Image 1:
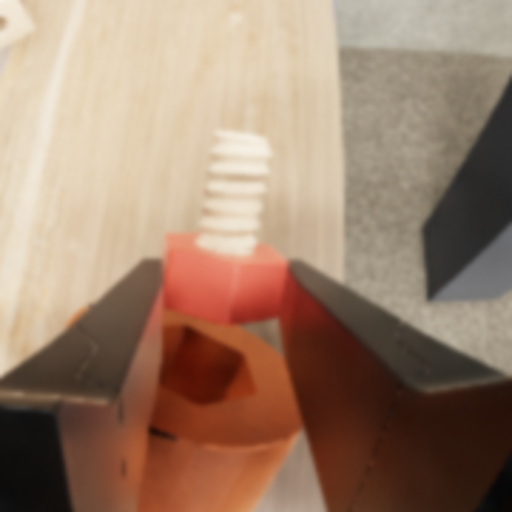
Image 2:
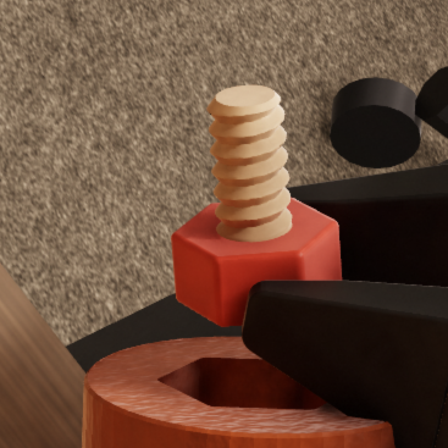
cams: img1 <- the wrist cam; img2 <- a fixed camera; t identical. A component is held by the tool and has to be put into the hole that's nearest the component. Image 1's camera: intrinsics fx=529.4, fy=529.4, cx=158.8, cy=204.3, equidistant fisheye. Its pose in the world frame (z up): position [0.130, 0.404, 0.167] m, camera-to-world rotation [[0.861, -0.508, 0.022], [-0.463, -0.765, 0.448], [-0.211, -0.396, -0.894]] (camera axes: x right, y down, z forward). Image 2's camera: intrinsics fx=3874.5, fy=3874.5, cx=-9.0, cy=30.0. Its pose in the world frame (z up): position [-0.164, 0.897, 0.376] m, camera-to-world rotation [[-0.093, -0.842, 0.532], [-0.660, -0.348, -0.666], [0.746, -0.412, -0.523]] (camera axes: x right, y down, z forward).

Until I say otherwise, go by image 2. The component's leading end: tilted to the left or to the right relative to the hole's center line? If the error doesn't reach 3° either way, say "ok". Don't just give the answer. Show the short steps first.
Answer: Leading end at x=259, y=295
30 mm back along its center line: x=246, y=124
If it were straight, that would be at x=266, y=116
The difference has a component of 19.3 px to the left
At about 6.21 px/mm, that's 19.3 / 6.21 = 3.1 mm
Its rear end leans asin(3.1 / 30) = 6° that way, so its leading end points to the right
=> right
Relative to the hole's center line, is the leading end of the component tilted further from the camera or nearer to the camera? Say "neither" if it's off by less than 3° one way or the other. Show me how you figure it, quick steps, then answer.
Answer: If it were straight, the component would be seen about 75° from end-on
It's seen about 66° from end-on
Its rear end leans 75 - 66 = 9° nearer to the camera, so its leading end points further from the camera
=> further
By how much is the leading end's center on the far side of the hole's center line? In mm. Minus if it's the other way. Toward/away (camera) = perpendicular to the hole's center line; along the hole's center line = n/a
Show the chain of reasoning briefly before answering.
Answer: Image 2: leading end at x=259, y=295, hole at x=257, y=383
Image 1: leading end at x=215, y=302, hole at x=191, y=360
Let g be the gap along the axis, d the offset away from image 2's camera, and s the offset to the right in image 2
s ≈ -0.2 mm
In image 2 it looks 14.3 mm out along the axis: 0.96 g + 0.28 d = 14.3
In image 1 it looks 0.2 mm across the axis (right is positive): 0.97 d + 0.23 s = 0.2
Solving: g = 14.8 mm, d = 0.3 mm
=> 0.3
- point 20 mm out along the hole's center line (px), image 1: x=222, y=280
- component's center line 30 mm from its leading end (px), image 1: x=239, y=159
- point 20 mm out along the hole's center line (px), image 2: x=261, y=264
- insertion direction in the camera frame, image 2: [-0.03, 0.98, 0.20]
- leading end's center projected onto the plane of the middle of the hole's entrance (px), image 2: x=255, y=382
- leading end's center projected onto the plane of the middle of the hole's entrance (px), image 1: x=192, y=360
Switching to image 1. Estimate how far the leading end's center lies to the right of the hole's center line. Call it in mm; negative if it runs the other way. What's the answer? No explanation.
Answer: 0.2
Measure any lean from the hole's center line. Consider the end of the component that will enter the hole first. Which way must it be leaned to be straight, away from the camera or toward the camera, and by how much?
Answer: Away from the camera, 4°
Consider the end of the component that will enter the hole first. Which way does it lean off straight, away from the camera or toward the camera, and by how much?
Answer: Toward the camera, 4°
